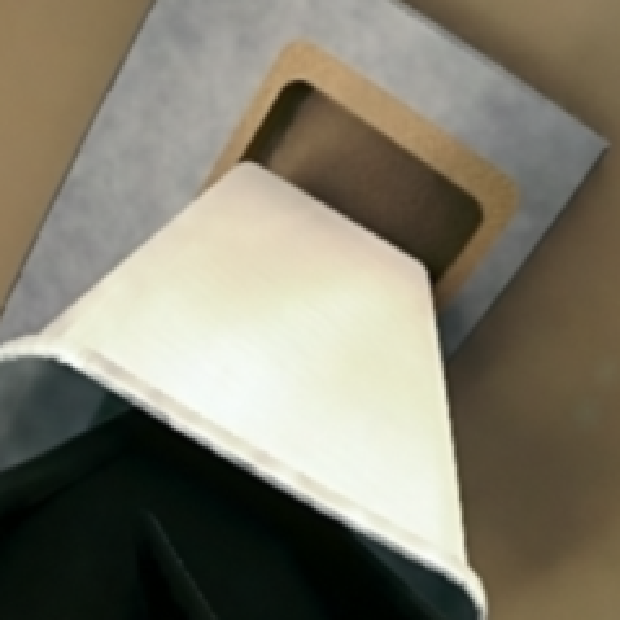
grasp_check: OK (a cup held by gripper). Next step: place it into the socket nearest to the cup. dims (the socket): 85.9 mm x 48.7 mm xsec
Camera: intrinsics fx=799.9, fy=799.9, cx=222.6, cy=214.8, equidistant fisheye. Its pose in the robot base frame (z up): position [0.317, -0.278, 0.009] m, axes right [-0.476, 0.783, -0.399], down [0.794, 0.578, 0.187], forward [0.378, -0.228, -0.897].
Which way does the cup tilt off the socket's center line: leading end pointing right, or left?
Left

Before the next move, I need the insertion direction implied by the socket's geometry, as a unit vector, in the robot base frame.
[0.00, 0.00, -1.00]

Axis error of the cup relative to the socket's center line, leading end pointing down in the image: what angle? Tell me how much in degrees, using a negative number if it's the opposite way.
-5

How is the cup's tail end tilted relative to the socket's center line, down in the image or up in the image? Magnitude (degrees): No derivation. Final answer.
5° down

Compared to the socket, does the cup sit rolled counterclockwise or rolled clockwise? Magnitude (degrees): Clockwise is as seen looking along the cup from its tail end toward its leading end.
1° counterclockwise

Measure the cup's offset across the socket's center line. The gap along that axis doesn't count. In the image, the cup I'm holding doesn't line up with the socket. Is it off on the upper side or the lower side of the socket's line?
lower

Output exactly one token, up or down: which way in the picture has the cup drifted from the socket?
down

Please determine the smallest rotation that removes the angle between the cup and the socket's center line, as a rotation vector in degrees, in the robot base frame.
[12, 1, 0]

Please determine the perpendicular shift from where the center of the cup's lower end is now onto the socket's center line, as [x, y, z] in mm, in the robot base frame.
[-14.1, -1.1, 0.0]

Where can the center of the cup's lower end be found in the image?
(240, 366)

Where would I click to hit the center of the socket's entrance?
(281, 303)

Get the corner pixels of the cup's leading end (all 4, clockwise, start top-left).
(242, 152), (434, 268), (237, 532), (80, 440)

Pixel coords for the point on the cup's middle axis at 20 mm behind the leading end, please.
(219, 413)

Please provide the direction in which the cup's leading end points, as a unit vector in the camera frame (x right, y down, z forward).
[0.22, -0.29, 0.93]

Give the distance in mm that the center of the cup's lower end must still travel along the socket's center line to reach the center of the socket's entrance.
7.6 mm

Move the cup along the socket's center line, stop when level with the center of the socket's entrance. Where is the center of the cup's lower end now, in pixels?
(253, 354)

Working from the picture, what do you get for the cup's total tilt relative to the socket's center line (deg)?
12
